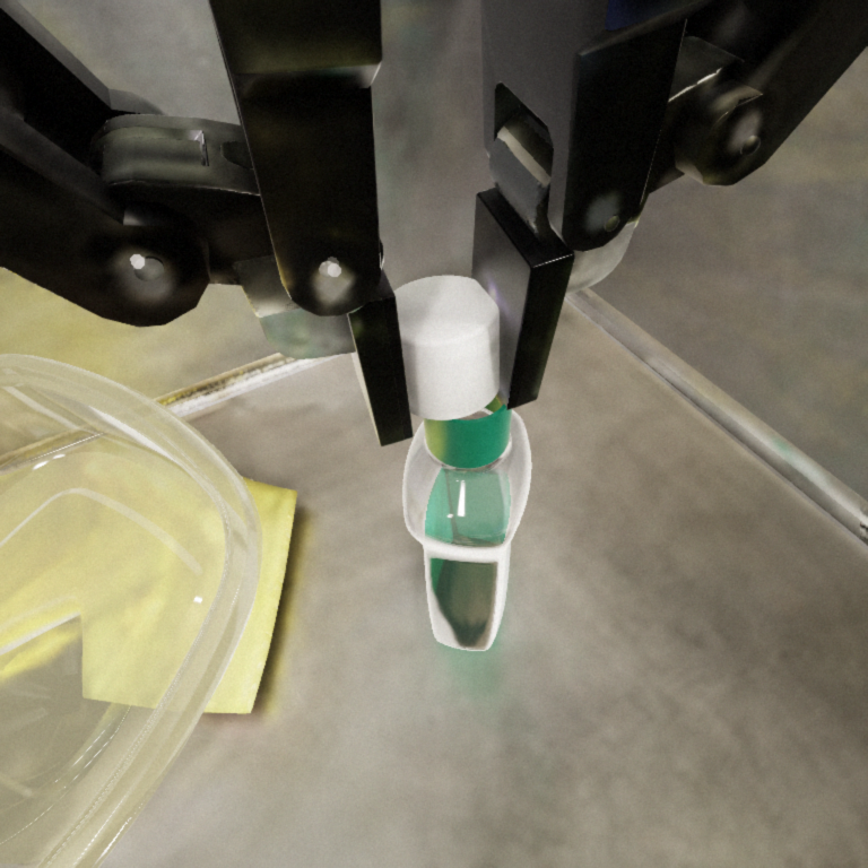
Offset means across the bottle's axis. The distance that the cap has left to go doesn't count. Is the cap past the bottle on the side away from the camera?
Yes

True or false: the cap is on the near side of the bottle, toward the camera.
False

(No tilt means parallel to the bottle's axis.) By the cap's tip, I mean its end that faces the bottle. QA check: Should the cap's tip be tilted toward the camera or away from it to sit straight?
The tip should be tilted 4° away from the camera.

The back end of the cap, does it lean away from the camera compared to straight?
Yes

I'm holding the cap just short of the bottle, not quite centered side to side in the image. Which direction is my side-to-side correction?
Rightward.

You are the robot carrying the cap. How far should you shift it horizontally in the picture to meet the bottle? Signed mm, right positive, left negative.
+4.2 mm

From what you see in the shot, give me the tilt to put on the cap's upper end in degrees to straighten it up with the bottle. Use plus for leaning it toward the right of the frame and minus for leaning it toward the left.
2°
